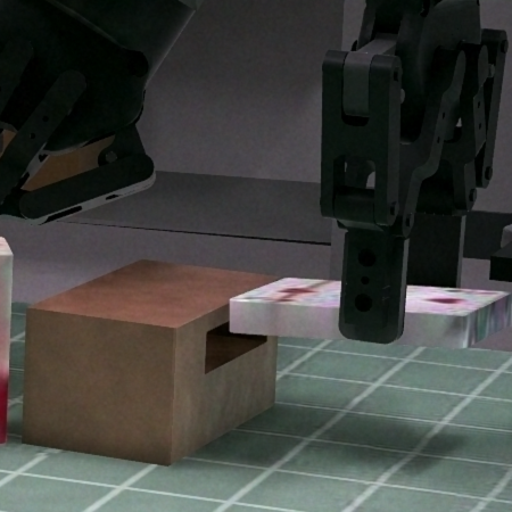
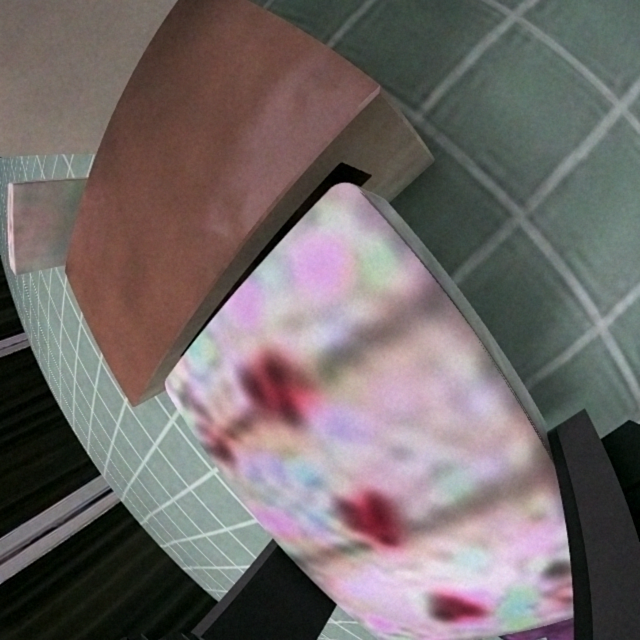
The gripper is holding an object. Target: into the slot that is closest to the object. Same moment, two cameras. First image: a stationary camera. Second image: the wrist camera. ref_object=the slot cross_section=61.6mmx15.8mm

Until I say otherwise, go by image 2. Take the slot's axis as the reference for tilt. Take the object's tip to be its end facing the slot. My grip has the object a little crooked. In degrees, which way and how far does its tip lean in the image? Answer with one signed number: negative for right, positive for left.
-2°
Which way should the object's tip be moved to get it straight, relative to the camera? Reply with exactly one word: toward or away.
toward
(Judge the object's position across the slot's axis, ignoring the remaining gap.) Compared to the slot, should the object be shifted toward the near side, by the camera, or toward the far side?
Toward the far side, 11.6 mm.
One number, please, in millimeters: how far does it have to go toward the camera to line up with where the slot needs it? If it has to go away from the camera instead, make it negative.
-11.6 mm
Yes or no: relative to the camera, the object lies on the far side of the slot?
No
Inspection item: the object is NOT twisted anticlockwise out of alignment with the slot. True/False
True
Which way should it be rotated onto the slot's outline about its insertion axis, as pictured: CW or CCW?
CCW
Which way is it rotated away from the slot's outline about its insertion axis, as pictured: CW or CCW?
CW
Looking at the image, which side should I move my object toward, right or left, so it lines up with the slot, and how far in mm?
Right, 5.6 mm
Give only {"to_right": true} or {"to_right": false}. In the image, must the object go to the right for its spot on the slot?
{"to_right": true}
